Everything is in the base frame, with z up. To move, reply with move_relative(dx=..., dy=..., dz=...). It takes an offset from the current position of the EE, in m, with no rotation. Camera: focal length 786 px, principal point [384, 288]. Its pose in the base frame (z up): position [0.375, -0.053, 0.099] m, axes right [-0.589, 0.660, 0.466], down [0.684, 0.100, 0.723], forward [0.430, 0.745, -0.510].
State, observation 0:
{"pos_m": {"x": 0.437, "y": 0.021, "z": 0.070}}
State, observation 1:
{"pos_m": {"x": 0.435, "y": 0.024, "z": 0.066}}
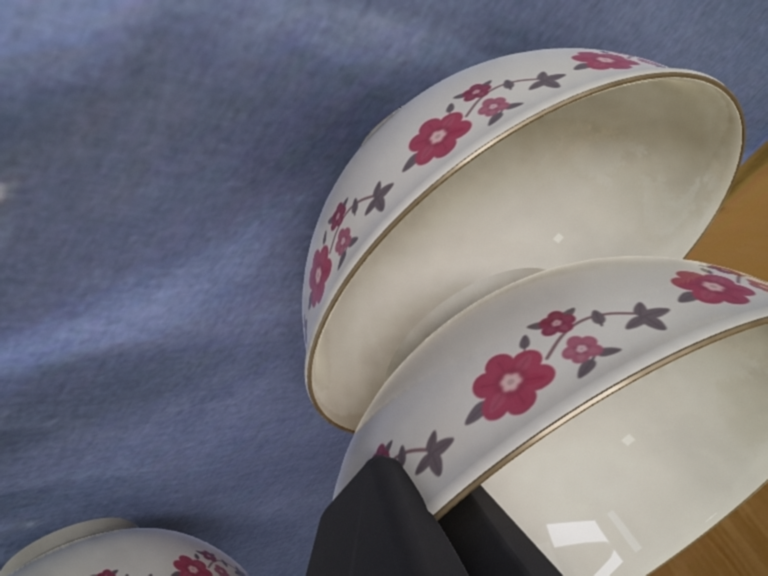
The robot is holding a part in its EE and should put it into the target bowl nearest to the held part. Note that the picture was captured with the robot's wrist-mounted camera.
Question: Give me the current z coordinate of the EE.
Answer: 0.066 m

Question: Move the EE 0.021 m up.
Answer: move_relative(dx=0.000, dy=0.000, dz=0.021)

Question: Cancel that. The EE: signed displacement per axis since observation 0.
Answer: {"x": -0.002, "y": 0.003, "z": -0.004}
